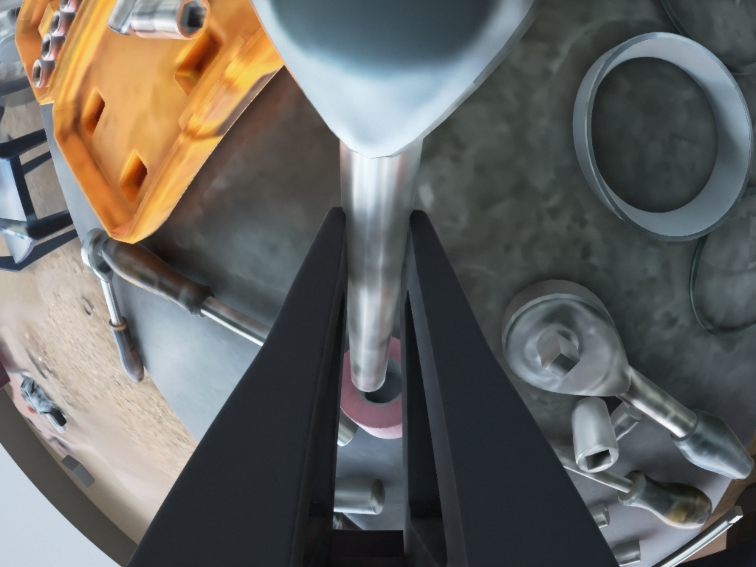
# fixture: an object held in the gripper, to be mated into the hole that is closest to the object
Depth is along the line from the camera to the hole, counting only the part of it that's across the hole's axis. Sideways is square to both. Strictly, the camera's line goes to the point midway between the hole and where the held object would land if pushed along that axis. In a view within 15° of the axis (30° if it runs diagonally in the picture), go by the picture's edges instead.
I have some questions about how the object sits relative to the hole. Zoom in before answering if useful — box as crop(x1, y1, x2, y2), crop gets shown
crop(310, 330, 450, 470)
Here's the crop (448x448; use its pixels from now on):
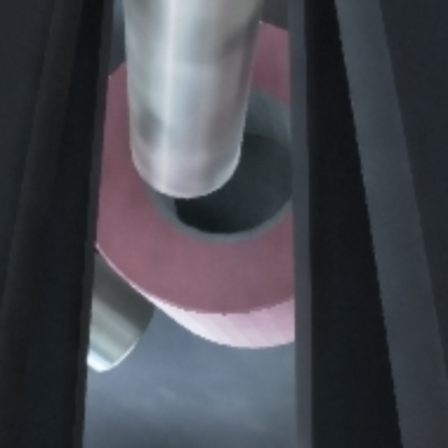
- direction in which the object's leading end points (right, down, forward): [-0.05, 0.62, 0.79]
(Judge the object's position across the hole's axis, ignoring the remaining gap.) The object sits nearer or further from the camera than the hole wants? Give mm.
Further, 1.9 mm.
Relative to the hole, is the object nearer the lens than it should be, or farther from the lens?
Farther
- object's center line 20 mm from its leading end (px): [189, 76]
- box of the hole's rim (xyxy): [151, 90, 300, 233]
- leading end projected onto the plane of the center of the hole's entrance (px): [190, 161]
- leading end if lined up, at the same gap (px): [221, 152]
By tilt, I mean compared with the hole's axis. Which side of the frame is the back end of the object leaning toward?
Right
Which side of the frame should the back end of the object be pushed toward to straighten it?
Left
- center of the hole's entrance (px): [225, 160]
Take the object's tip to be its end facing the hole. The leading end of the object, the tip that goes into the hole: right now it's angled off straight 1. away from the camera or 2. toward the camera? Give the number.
2
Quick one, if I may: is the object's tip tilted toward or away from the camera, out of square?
Toward
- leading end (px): [185, 152]
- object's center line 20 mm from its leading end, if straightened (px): [156, 100]
